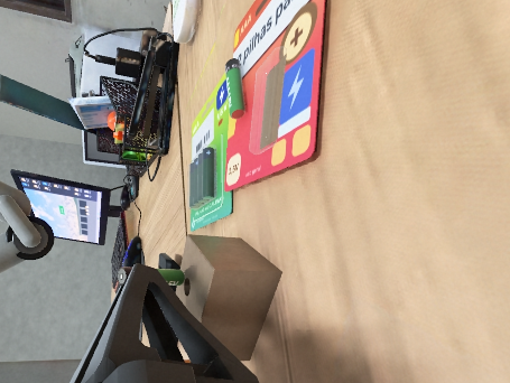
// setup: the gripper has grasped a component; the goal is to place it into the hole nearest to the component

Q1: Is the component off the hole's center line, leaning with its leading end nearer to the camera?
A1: no

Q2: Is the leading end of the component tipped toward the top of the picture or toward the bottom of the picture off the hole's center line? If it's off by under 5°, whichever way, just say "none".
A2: none

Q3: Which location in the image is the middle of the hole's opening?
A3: (187, 287)

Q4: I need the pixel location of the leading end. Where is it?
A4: (179, 277)

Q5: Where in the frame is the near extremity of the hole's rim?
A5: (190, 287)

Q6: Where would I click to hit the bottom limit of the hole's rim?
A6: (186, 296)

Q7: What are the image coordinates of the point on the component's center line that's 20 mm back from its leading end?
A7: (155, 277)

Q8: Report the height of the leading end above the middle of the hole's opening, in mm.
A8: 4.7

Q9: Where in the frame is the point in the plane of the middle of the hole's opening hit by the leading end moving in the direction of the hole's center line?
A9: (186, 277)
